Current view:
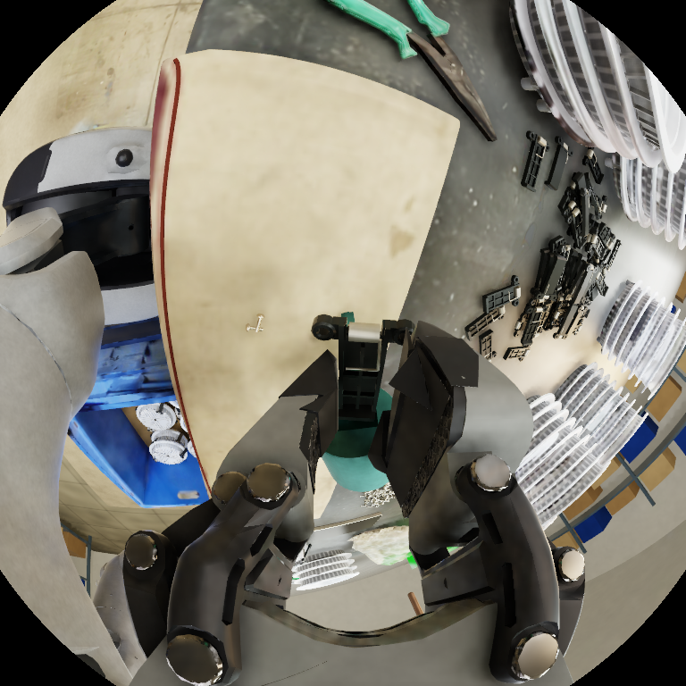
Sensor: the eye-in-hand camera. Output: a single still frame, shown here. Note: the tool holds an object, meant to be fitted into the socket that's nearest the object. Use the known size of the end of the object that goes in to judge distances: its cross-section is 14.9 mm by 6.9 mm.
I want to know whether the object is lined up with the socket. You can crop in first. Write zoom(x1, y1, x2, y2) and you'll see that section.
zoom(280, 280, 460, 460)
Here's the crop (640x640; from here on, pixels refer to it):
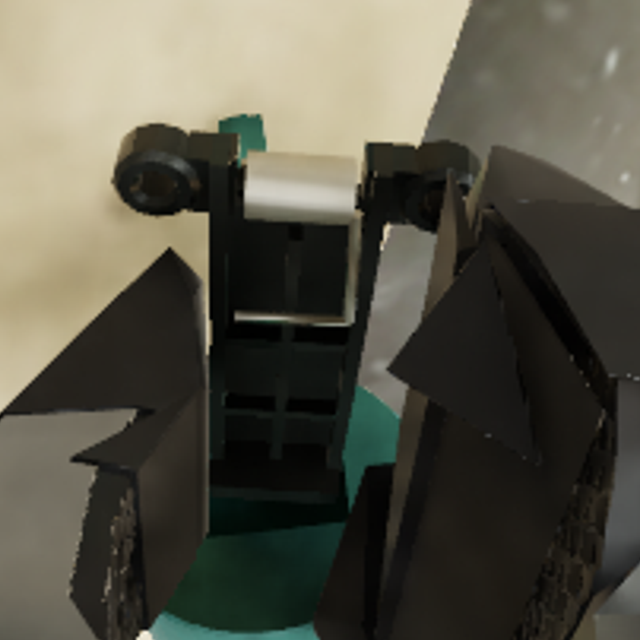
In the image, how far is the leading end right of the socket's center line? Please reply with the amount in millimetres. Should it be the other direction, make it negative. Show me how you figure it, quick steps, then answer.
Leading end at (273, 475), socket at (261, 488)
Gap along the axis ≈ 3.7 mm
Pushed straight in, it lands at (277, 492)
Its miss has a component of 15.4 px right
Scale that way ≈ 8.37 px/mm
Offset = 15.4 / 8.37 = 1.8 mm
So: +1.8
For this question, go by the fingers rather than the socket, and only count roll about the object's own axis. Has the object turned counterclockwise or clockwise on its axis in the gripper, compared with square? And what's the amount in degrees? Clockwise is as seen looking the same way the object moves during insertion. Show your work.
Across its leading end, its midline runs from (210, 471) to (337, 478)
Square in the fingers, that would run from (210, 472) to (337, 477)
So it's rolled about 1° clockwise
So: 1 degree clockwise
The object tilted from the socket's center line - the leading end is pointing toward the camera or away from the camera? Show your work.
Leading end at (273, 475)
30 mm back along its center line: (289, 311)
If it were straight, that would be at (232, 295)
The difference has a component of 24.4 px toward the camera
At about 7.5 px/mm, that's 24.4 / 7.5 = 3.3 mm
Its rear end leans asin(3.3 / 30) = 6° that way, so its leading end points away from the camera
So: Away
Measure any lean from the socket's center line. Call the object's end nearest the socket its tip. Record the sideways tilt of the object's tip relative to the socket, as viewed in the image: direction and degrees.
Left, 9°
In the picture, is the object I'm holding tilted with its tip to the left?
Yes
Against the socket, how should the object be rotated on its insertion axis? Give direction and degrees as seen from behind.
Anticlockwise 6°
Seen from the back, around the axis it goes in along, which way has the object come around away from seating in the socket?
Clockwise
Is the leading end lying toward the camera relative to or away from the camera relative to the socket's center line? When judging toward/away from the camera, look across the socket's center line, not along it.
Toward
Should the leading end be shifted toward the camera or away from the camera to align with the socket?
Away
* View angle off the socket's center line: 35 degrees
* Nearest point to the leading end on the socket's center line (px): (256, 471)
